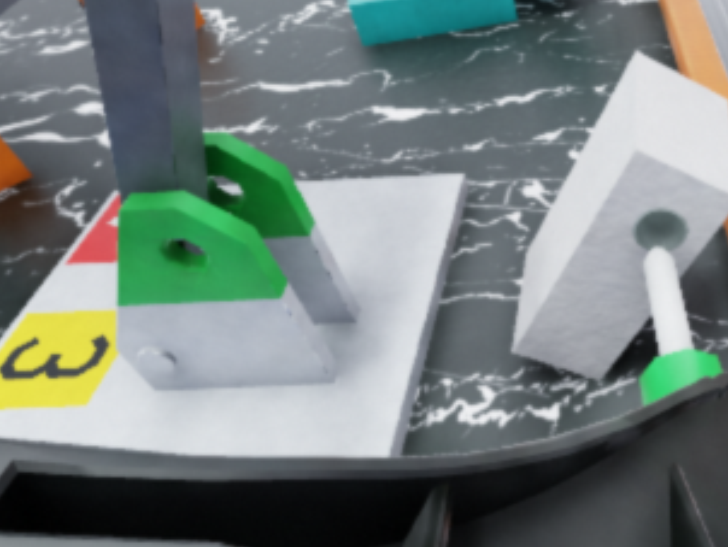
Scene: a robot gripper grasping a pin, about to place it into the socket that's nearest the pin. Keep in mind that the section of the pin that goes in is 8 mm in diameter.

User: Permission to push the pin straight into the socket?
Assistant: No. Tilt the pin's rear end 7 degrees left, pivoting on its leading end. Shift the pin 0.44 cm towards the camera. Then guide it straight in.
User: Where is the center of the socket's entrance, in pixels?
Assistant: x=660, y=230
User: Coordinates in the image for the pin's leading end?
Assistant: x=656, y=253
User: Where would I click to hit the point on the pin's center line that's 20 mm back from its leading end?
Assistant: x=667, y=306
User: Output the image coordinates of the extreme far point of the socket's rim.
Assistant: x=660, y=249
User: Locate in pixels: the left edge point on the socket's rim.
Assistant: x=635, y=231
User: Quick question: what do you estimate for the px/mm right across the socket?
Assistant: 3.8
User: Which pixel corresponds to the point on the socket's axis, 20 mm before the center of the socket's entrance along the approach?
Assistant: x=662, y=283
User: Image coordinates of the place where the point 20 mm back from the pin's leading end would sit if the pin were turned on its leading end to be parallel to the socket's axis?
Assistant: x=658, y=307
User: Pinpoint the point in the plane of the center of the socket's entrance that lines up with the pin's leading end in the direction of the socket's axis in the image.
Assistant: x=656, y=244
